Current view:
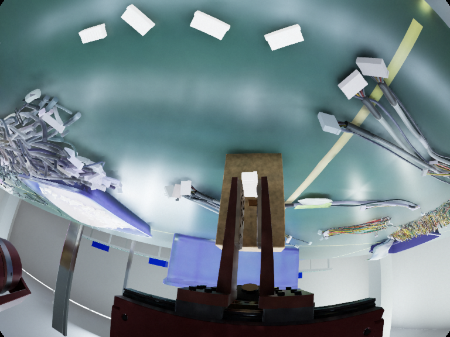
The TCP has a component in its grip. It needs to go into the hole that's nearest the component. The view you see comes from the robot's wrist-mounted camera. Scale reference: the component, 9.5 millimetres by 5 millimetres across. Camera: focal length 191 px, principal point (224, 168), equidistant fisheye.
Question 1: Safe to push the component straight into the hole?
Not yet. Swing the component's rear end 12 deg towards the camera, pivoting on its leading end. Twist it 2 deg clockwise, as seen from its rear end. Move the component 1.6 mm right and 6.1 mm away from the camera. Then guide it straight in.
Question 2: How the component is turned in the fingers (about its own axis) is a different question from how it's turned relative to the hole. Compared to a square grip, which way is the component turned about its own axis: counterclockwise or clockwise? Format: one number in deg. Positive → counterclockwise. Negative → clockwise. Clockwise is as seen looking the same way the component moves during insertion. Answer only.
1
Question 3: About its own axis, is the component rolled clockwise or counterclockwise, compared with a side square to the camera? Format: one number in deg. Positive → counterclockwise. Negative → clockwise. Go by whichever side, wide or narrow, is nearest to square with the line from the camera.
-4
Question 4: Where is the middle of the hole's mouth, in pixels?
(254, 202)
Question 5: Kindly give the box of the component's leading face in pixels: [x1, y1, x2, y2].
[244, 191, 258, 197]
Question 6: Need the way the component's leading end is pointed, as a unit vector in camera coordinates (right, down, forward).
[0.16, 0.70, 0.70]
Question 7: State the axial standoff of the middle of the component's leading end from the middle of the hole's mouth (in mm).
30.2 mm
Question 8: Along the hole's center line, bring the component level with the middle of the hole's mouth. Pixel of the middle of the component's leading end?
(252, 209)
